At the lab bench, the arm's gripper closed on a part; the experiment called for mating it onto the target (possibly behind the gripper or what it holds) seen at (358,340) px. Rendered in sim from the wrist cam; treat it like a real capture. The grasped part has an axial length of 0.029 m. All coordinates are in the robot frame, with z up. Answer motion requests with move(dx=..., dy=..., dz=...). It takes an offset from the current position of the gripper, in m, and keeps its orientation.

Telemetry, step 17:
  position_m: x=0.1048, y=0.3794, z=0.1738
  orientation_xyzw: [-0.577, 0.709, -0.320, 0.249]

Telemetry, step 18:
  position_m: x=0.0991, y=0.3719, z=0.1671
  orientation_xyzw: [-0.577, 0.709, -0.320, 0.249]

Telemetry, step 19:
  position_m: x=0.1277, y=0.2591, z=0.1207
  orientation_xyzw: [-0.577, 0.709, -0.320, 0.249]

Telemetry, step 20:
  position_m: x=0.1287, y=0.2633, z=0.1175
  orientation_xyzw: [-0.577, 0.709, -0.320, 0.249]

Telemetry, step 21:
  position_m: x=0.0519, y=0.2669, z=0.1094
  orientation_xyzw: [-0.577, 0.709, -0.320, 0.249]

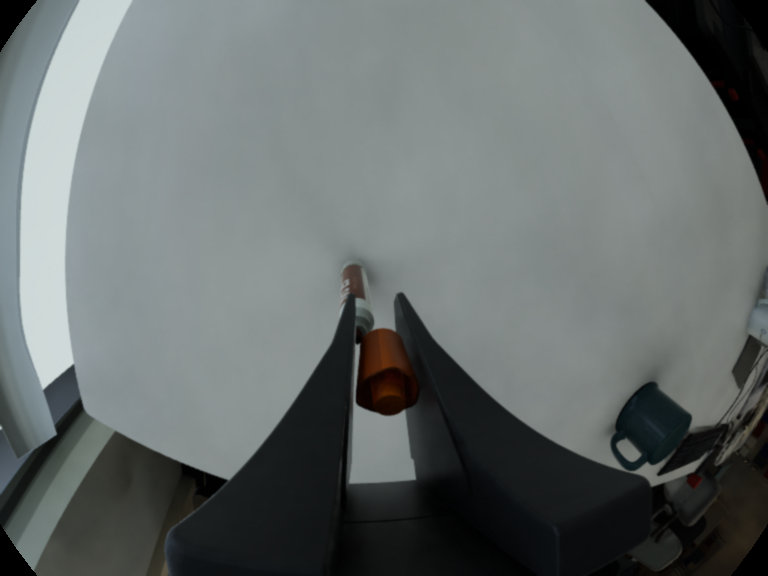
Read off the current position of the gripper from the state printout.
x=0.0519, y=0.2669, z=0.1094

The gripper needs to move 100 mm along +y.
move(dx=0.0000, dy=0.1000, dz=0.0000)
